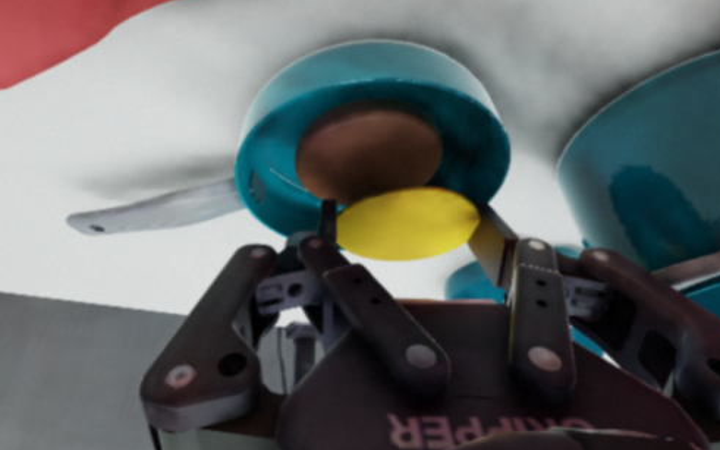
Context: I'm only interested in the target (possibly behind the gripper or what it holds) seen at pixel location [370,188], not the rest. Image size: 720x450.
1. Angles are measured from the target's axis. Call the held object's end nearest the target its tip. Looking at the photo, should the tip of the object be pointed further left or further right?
It should be pointed further left.
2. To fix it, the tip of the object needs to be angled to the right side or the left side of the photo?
It needs to be angled to the left side.
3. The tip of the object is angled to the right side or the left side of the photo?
It is angled to the right side.
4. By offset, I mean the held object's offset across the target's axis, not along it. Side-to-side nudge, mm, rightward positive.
-12 mm
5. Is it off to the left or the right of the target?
right
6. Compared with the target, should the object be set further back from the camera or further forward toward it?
Further forward
